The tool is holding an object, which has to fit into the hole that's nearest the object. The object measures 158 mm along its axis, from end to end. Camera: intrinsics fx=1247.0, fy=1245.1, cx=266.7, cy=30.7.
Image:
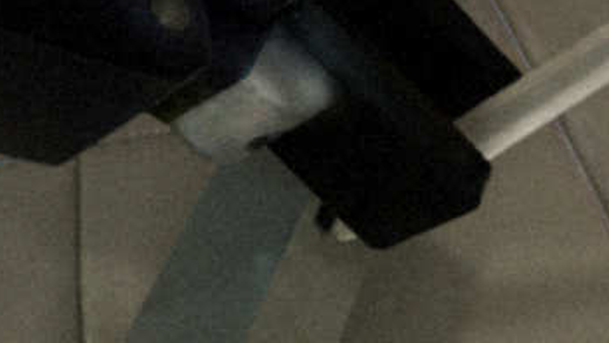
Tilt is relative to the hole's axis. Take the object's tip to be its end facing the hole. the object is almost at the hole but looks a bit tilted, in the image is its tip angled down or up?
its tip is angled down.

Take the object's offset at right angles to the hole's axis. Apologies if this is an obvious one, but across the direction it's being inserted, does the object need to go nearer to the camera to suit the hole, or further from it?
further

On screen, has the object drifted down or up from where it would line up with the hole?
Down

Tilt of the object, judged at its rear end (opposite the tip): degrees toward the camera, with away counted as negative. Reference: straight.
8°

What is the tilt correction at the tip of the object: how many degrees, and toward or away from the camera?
8° toward the camera
